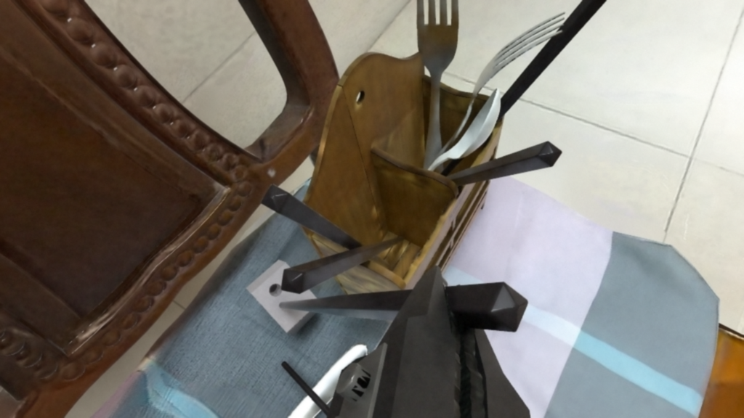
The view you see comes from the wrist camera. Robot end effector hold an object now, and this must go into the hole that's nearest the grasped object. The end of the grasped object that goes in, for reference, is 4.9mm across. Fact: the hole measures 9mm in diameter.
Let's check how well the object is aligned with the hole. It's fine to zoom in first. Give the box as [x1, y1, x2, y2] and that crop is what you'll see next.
[240, 250, 340, 350]
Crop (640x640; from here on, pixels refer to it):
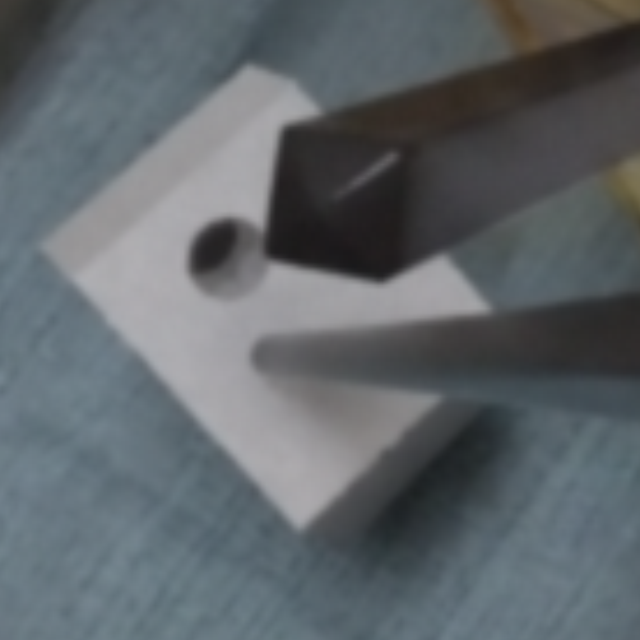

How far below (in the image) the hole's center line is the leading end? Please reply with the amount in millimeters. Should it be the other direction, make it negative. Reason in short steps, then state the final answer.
Leading end at [269, 355], hole at [229, 259]
Gap along the axis ≈ 3.8 mm
Pushed straight in, it lands at [262, 349]
Its miss has a component of 92.7 px down in the image
Scale that way ≈ 9.05 px/mm
Offset = 92.7 / 9.05 = 10.2 mm
Answer: 10.2

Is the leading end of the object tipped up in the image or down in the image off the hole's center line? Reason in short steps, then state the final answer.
Leading end at [269, 355]
50 mm back along its center line: [361, 355]
If it were straight, that would be at [371, 443]
The difference has a component of 87.4 px up in the image
At about 10.84 px/mm, that's 87.4 / 10.84 = 8.1 mm
Its tail end leans asin(8.1 / 50) = 9° that way, so its leading end points down in the image
Answer: Down

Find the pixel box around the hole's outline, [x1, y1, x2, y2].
[187, 217, 270, 300]

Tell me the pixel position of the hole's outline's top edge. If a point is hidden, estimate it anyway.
[229, 217]

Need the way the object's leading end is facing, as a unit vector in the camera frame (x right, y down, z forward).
[-0.37, 0.21, 0.91]

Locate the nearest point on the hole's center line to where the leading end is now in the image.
[235, 263]
